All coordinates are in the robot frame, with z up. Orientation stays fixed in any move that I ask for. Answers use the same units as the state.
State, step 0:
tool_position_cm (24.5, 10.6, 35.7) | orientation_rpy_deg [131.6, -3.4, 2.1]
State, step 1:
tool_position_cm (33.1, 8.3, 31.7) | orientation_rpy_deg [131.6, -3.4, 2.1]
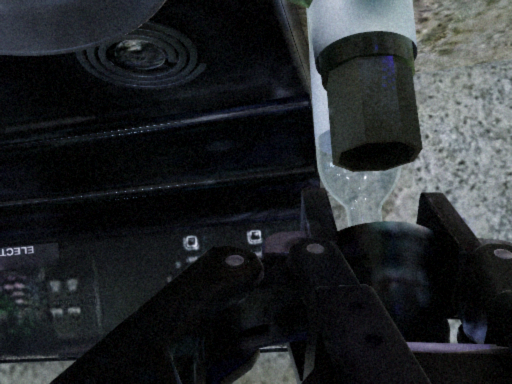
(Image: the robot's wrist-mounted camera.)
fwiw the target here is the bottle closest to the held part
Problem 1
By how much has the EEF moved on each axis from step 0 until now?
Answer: (8.6, -2.3, -4.0)
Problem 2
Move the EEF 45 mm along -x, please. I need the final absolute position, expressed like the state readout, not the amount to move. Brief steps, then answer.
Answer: Now at (33.1, 8.3, 31.7)
Move by (-4.5, 0.0, 0.0)
x: 33.1 - 4.5 = 28.6
y: 8.3 + 0.0 = 8.3
z: 31.7 + 0.0 = 31.7
So: (28.6, 8.3, 31.7)
